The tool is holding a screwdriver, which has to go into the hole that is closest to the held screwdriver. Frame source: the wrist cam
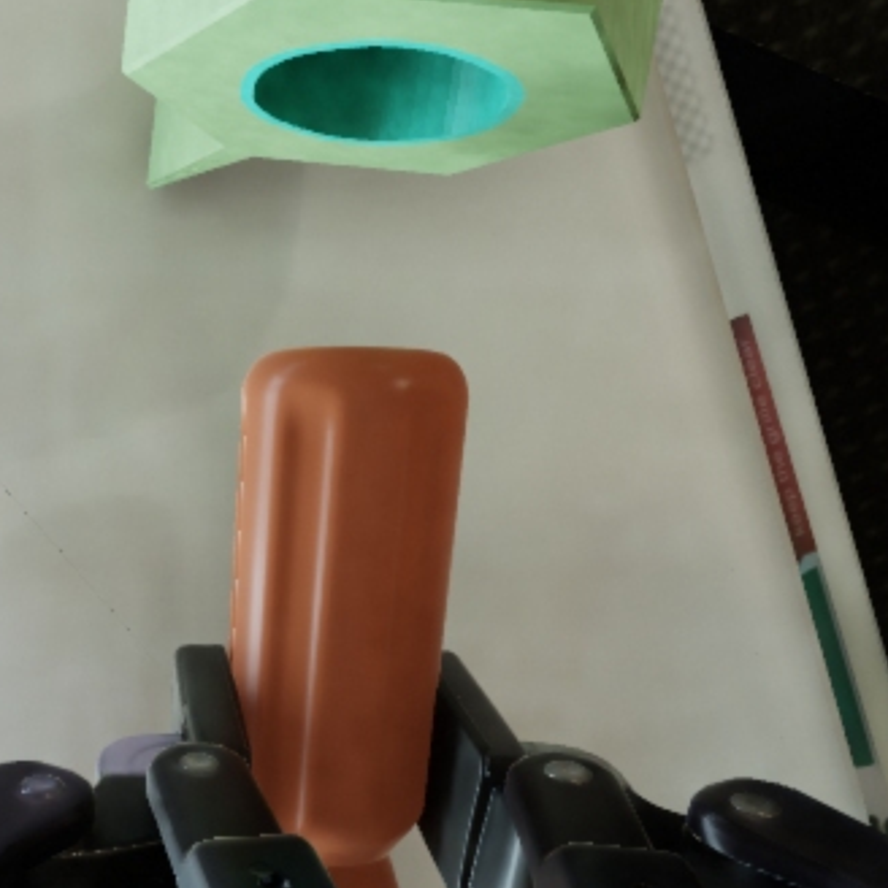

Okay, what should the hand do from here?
Tilt the screwdriver's tail end 4° to the left and 3° nearer to the camera, pivoting on its leading end. Move the screwdriver 2 mm to the left and 5 mm nearer to the camera. Then push it straight in.
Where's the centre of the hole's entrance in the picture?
(377, 98)
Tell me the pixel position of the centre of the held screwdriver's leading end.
(355, 353)
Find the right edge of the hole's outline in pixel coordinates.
(508, 103)
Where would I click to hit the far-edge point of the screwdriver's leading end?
(353, 361)
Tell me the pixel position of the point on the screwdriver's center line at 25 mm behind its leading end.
(340, 538)
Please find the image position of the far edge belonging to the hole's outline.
(372, 140)
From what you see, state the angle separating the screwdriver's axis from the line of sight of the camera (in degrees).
85°
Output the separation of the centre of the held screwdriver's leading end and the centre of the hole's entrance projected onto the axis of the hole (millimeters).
30 mm
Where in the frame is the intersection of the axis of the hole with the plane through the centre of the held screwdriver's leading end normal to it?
(341, 346)
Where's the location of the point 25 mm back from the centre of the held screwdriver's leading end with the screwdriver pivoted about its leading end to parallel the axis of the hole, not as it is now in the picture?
(328, 538)
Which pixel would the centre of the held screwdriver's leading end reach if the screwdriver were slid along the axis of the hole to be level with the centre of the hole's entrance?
(390, 113)
